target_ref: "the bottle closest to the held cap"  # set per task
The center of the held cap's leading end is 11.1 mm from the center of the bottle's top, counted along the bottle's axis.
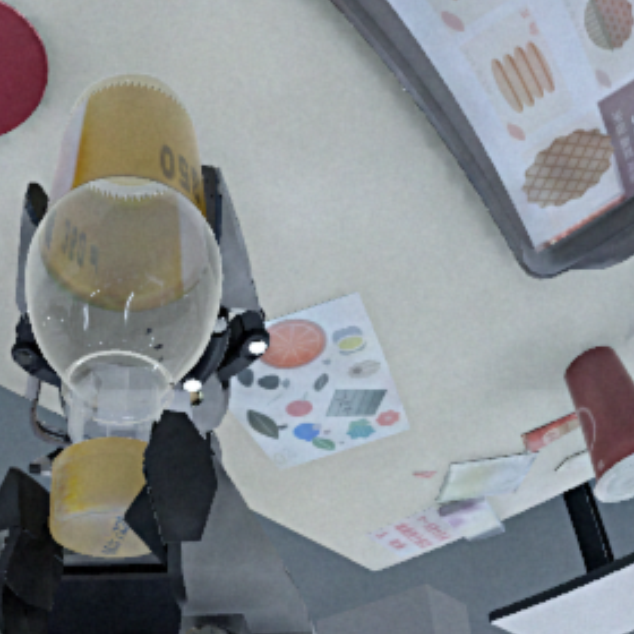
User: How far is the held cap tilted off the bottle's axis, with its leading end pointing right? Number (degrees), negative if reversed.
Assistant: -1
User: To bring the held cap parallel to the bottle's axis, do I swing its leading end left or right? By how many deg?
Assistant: right, 1°
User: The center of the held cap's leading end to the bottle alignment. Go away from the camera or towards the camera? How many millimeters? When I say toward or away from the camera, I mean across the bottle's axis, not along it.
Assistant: away, 4.3 mm
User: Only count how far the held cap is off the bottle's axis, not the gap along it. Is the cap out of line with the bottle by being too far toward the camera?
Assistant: Yes
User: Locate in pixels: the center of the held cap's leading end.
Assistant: [114, 469]
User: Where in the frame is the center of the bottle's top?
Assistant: [115, 440]
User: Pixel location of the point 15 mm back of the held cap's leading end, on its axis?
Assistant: [113, 528]
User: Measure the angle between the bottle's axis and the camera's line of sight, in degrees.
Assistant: 56°
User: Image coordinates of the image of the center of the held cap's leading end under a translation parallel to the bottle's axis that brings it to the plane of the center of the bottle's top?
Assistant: [116, 430]
